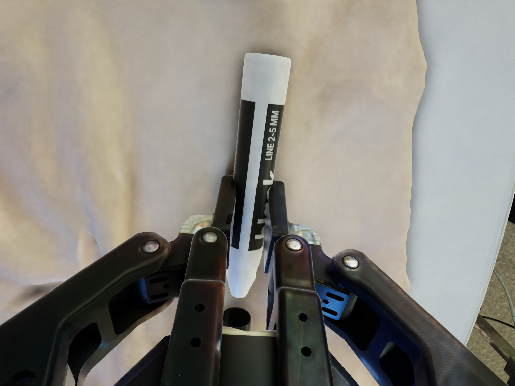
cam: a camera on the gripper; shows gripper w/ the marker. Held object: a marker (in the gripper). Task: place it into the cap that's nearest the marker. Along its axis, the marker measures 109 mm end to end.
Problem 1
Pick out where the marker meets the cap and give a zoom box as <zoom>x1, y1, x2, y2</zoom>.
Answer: <zoom>150, 200, 320, 370</zoom>
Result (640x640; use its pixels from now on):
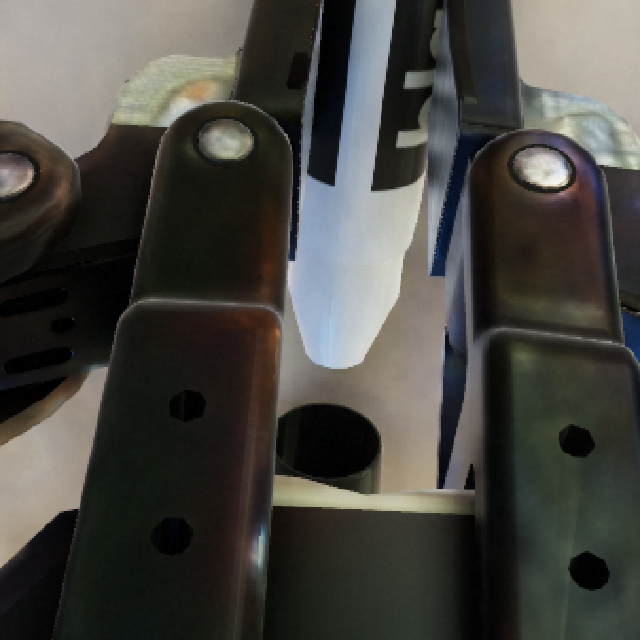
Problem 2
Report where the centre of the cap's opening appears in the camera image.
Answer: (326, 440)
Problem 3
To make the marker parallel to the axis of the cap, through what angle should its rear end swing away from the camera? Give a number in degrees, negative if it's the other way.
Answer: 1
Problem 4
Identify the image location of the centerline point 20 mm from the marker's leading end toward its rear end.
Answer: (351, 217)
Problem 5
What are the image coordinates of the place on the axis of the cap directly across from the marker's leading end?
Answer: (337, 342)
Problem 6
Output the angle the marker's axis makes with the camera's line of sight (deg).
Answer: 53
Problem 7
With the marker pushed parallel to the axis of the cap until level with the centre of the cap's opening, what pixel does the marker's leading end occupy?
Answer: (323, 447)
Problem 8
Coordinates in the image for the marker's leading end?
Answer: (335, 349)
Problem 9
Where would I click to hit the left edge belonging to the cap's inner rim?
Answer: (272, 434)
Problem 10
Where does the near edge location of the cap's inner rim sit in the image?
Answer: (321, 478)
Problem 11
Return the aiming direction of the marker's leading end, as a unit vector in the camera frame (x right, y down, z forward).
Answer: [-0.12, 0.94, 0.33]
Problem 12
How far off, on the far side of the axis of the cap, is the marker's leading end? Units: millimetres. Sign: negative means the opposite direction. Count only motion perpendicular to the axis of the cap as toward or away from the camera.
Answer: -2
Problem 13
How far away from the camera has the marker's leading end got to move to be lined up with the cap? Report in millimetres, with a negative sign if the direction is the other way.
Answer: 2
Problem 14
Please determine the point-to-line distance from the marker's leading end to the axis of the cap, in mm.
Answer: 2
